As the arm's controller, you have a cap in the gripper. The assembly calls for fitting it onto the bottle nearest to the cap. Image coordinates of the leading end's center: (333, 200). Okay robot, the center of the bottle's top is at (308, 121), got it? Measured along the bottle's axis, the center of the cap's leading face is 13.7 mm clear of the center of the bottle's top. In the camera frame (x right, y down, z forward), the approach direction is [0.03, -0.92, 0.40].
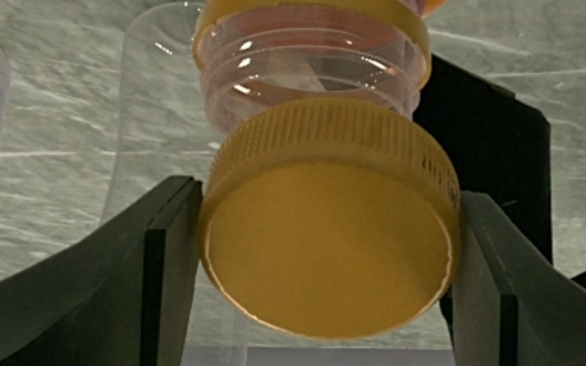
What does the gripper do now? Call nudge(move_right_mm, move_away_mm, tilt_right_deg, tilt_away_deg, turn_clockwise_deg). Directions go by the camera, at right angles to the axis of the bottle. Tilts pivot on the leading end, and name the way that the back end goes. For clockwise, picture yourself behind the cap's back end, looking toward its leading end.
nudge(-5.0, 0.3, 2, 29, 0)
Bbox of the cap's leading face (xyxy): [208, 96, 459, 288]
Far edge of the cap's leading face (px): (324, 287)
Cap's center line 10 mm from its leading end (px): (329, 243)
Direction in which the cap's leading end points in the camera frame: [0.02, -0.61, 0.79]
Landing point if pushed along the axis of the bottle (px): (338, 122)
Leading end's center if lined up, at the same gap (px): (302, 199)
